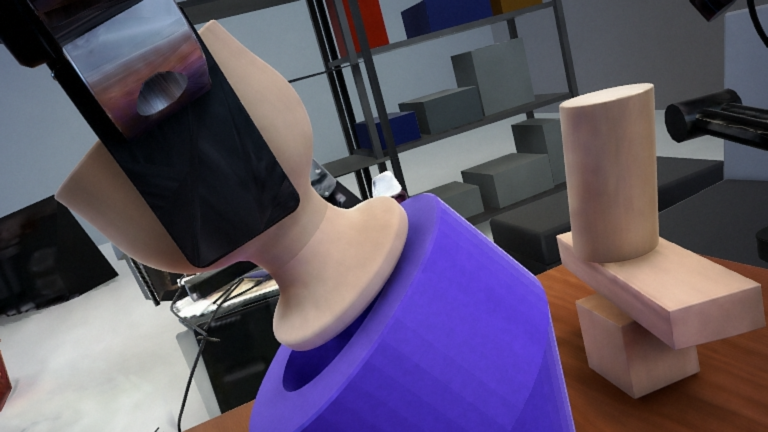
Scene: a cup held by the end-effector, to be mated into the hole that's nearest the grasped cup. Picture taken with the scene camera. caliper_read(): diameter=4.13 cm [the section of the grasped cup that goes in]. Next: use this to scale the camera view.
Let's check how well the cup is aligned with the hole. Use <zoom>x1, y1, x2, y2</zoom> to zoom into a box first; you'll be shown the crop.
<zoom>200, 102, 530, 432</zoom>
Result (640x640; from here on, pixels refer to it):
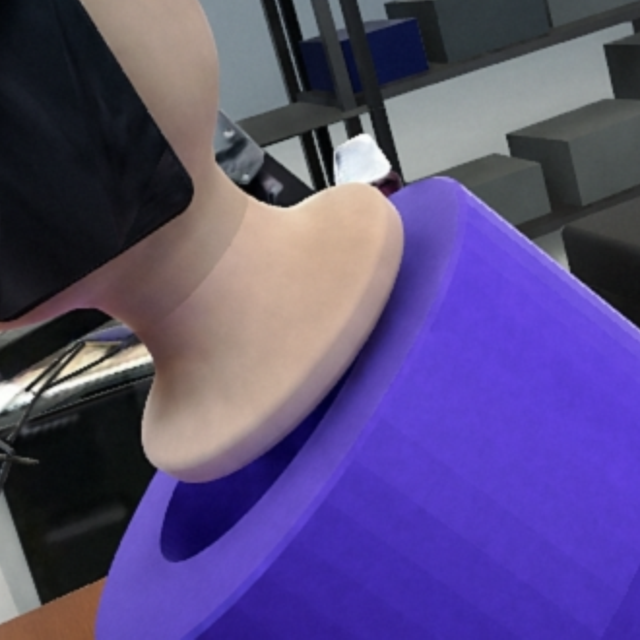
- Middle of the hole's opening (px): (269, 402)
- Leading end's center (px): (283, 337)
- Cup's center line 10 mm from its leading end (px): (221, 287)
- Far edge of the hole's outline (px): (240, 376)
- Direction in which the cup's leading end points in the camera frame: [0.70, 0.62, 0.36]
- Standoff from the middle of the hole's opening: 4.3 mm
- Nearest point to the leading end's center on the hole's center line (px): (242, 382)
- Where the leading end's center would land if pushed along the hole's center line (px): (311, 358)
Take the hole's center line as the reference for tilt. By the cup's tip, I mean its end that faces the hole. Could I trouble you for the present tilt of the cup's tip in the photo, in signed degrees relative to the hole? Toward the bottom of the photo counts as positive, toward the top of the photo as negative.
+2.0°
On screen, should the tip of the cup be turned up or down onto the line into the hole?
up
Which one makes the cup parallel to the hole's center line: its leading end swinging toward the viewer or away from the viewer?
Toward
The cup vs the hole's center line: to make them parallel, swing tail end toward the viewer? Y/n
No
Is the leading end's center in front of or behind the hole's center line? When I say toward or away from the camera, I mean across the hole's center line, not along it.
In front
